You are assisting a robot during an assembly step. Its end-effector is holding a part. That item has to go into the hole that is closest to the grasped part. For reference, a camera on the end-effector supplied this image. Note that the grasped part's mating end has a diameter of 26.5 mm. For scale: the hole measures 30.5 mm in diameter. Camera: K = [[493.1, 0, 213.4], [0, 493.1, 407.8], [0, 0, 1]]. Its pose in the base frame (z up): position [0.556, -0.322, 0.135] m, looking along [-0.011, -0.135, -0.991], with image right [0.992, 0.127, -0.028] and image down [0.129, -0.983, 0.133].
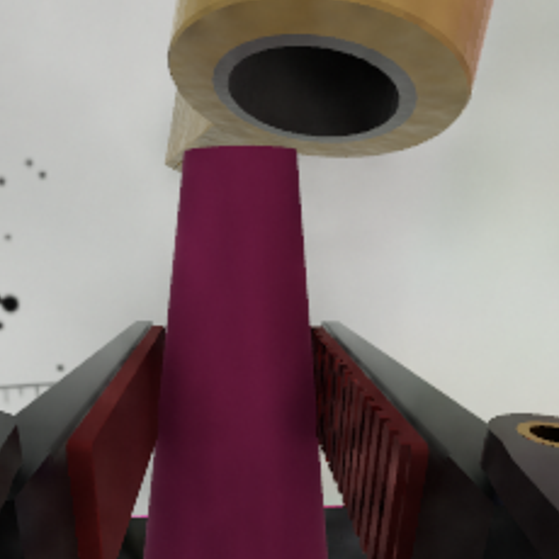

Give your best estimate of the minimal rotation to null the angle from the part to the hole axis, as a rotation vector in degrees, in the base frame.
[-16, 1, -11]
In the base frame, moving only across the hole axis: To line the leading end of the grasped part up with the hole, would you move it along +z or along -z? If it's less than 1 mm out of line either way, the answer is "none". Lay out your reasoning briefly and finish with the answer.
Move right ≈ 11.2 mm, along [1.00, -0.06, 0.01]
Move to the far side ≈ -3.7 mm, along [0.01, 0.00, -1.00]
z: 11.2 × 0.01 + -3.7 × -1.0 = 3.8 mm
Answer: +z
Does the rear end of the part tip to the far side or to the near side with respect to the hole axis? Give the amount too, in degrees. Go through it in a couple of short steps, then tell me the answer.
If it were straight, the part would be seen about 70° from end-on
It's seen about 86° from end-on
Its rear end leans 86 - 70 = 16° to the far side, so its leading end points to the near side
Answer: 16 degrees to the far side
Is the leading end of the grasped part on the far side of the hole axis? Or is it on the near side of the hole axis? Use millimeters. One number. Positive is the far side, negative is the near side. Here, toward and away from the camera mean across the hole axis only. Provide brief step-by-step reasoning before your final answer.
Leading end at (239, 150), hole at (311, 98)
Gap along the axis ≈ 9.5 mm
Pushed straight in, it lands at (249, 97)
Its miss has a component of 10.1 px to the far side
Scale that way ≈ 2.73 px/mm
Offset = 10.1 / 2.73 = 3.7 mm
Answer: 3.7
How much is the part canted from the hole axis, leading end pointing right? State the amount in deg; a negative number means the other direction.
-10
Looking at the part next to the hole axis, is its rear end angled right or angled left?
right
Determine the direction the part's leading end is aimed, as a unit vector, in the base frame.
[-0.13, 0.96, 0.27]
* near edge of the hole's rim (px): (327, 48)
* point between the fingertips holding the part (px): (236, 368)
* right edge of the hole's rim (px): (395, 113)
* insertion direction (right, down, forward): [0.18, -0.97, -0.14]
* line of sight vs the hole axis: 65 degrees
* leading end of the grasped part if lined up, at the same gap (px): (300, 153)
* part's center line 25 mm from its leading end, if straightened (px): (215, 283)
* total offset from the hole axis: 11.8 mm
